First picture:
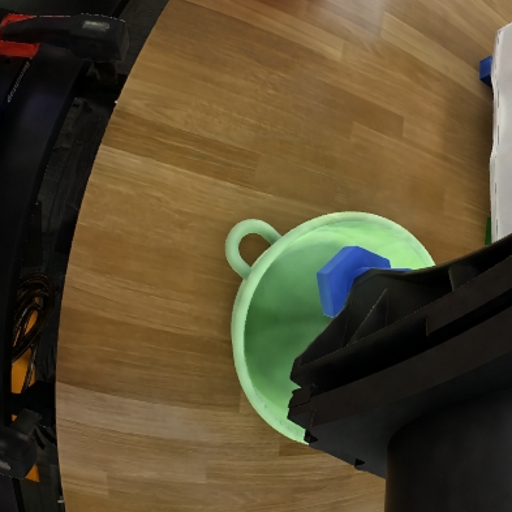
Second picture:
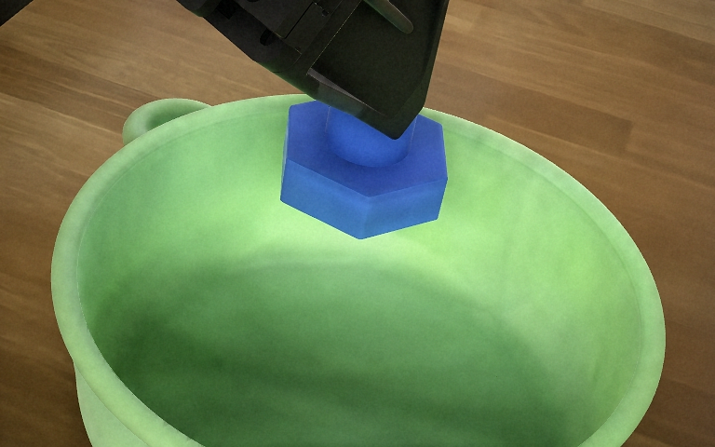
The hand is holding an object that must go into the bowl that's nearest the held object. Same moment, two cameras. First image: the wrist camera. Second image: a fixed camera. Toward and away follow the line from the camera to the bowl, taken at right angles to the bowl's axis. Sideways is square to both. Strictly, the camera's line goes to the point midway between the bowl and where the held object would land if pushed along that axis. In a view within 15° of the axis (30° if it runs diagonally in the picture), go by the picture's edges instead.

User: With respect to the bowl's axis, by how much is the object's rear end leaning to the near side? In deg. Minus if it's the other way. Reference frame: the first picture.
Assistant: -0.7
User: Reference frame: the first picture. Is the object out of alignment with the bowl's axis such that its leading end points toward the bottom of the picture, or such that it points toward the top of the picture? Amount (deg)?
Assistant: 0.3 degrees down
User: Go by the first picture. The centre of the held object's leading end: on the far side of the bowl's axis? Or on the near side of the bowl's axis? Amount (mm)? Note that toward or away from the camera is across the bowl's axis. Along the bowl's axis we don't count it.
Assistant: 15.4 mm to the near side
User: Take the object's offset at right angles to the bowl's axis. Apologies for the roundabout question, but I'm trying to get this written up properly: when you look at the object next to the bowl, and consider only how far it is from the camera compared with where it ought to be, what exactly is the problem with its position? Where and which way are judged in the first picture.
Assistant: It's too close to the camera
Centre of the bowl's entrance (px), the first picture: (359, 336)
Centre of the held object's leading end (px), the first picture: (350, 286)
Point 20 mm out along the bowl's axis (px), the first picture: (378, 342)
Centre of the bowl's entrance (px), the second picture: (363, 264)
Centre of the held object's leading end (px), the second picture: (358, 183)
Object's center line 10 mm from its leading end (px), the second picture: (364, 154)
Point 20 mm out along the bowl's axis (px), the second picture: (375, 203)
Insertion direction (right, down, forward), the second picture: [-0.14, 0.76, 0.63]
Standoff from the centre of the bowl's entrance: 0.7 mm
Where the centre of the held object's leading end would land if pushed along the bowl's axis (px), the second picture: (358, 185)
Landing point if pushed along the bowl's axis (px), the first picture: (350, 286)
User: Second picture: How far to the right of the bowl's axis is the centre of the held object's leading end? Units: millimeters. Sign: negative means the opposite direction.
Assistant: -5.0
